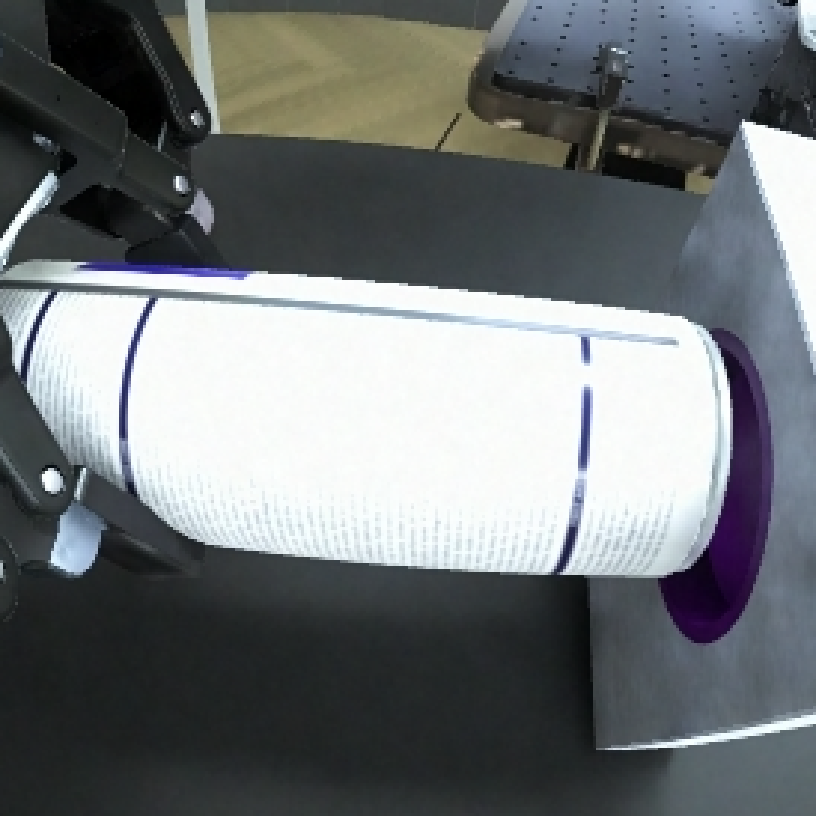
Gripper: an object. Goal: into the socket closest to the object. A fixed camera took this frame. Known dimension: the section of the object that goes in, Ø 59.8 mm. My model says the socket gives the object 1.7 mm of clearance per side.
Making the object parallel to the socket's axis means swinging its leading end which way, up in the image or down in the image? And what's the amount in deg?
0°

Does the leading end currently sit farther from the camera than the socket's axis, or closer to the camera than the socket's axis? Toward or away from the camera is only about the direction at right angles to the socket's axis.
farther

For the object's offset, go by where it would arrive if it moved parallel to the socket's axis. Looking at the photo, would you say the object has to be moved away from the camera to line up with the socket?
No
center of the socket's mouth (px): [698, 485]
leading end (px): [679, 446]
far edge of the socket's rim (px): [656, 479]
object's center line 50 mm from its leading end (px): [461, 430]
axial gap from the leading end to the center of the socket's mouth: 3.3 mm
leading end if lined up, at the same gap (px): [685, 485]
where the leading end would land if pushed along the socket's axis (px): [692, 447]
